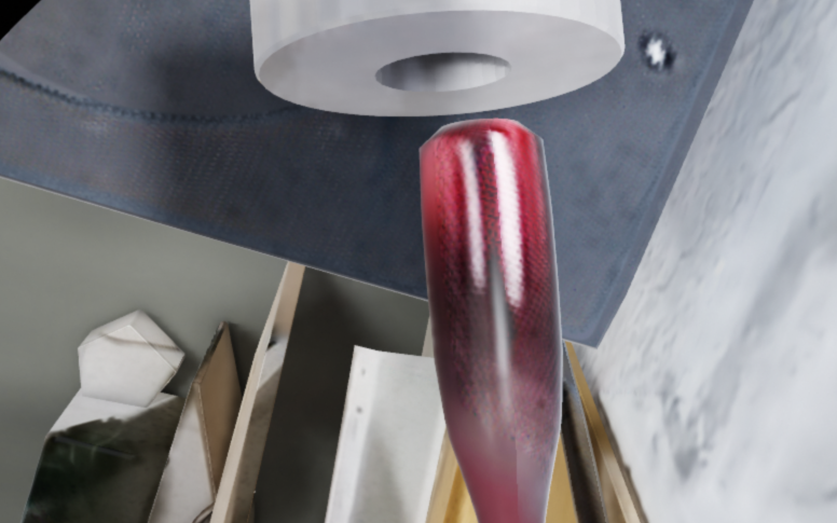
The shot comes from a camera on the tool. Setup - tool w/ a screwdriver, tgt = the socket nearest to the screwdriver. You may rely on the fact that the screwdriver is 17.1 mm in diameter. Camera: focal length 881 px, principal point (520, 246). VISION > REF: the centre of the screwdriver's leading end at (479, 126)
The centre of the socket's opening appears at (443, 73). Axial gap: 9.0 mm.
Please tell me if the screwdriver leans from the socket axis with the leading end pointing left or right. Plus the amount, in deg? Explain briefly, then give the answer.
Leading end at (479, 126)
30 mm back along its center line: (497, 354)
If it were straight, that would be at (499, 354)
The difference has a component of 1.8 px left
At about 7.7 px/mm, that's 1.8 / 7.7 = 0.2 mm
Its rear end leans asin(0.2 / 30) = 0° that way
So: 0°
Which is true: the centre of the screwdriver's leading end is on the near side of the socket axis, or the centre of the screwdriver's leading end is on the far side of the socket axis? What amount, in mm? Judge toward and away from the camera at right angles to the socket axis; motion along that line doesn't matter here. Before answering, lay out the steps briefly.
Leading end at (479, 126), socket at (443, 73)
Gap along the axis ≈ 9.0 mm
Pushed straight in, it lands at (474, 60)
Its miss has a component of 11.0 px to the near side
Scale that way ≈ 2.12 px/mm
Offset = 11.0 / 2.12 = 5.2 mm
So: 5.2 mm to the near side
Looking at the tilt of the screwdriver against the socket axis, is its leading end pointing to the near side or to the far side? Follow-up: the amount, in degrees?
2° to the near side
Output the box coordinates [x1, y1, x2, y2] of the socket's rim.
[374, 52, 511, 91]
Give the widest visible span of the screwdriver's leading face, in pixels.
106
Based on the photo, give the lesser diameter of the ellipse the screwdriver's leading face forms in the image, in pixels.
20
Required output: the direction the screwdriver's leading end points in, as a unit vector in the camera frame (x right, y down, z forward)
[-0.08, -1.00, 0.05]
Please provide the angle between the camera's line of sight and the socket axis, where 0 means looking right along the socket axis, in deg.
74
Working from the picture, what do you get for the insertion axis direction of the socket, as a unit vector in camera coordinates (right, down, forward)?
[-0.09, -0.99, 0.08]
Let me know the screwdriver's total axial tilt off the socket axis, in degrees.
2
